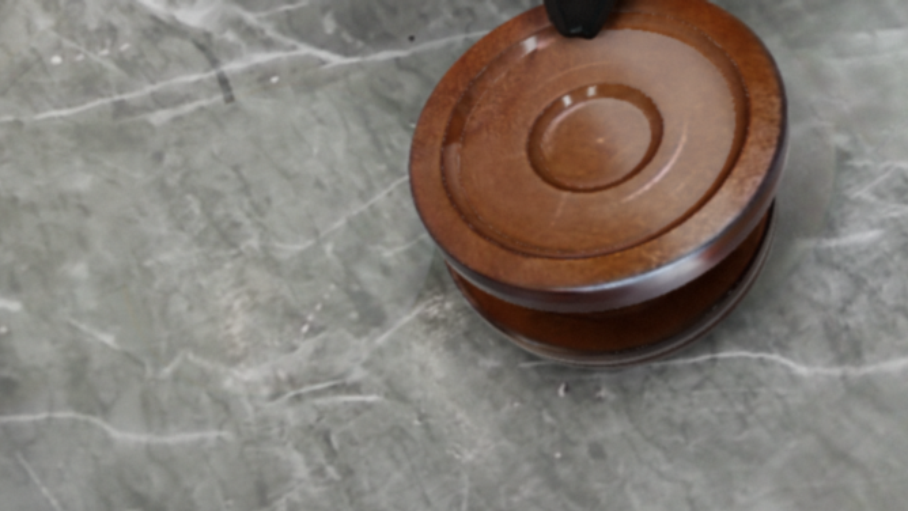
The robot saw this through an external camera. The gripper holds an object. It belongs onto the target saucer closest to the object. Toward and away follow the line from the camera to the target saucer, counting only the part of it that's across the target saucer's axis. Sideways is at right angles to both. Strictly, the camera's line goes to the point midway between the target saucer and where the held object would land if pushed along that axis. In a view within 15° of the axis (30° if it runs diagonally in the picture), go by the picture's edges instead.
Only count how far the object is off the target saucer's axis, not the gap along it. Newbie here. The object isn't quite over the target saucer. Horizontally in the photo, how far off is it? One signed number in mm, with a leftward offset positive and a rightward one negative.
-4.4 mm
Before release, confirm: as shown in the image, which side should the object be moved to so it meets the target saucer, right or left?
Left
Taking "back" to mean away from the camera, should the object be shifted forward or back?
back
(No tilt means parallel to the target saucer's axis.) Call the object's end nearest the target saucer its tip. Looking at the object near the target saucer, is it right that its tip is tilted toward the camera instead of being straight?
Yes
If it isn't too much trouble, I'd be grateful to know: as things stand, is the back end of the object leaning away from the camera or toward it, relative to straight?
Away
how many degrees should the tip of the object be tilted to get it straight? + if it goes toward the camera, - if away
-12°
